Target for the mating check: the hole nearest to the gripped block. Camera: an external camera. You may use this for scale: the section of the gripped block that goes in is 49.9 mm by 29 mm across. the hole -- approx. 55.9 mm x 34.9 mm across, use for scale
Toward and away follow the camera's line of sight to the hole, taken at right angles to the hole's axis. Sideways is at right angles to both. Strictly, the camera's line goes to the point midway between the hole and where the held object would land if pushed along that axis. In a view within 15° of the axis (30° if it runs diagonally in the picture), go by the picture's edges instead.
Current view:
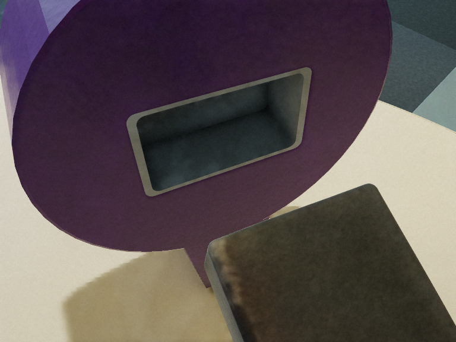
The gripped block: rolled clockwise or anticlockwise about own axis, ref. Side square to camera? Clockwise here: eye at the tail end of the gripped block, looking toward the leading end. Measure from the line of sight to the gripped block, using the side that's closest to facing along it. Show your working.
Across its leading end, its midline runs from (203, 252) to (354, 192)
Square to the camera, that would run from (205, 256) to (360, 185)
So it's rolled about 17° clockwise
So: clockwise
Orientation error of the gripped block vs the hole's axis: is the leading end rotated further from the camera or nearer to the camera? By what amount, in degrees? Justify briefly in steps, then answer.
If it were straight, the gripped block would be seen about 62° from end-on
It's seen about 81° from end-on
Its tail end leans 81 - 62 = 19° further from the camera, so its leading end points nearer to the camera
So: 19° nearer
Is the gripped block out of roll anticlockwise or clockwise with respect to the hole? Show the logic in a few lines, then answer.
Across its leading end, its midline runs from (203, 252) to (354, 192)
Matched to the hole, that would run from (203, 251) to (353, 192)
So it's rolled about 2° anticlockwise
So: anticlockwise
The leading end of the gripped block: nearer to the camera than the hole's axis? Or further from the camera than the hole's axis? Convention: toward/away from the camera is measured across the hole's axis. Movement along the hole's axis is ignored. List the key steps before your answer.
Leading end at (282, 221), hole at (226, 133)
Gap along the axis ≈ 36.8 mm
Pushed straight in, it lands at (230, 137)
Its miss has a component of 5.5 px further from the camera
Scale that way ≈ 1.96 px/mm
Offset = 5.5 / 1.96 = 2.8 mm
So: further
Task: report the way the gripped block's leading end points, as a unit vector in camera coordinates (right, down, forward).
[-0.39, -0.87, 0.30]
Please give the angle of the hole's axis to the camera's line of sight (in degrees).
49
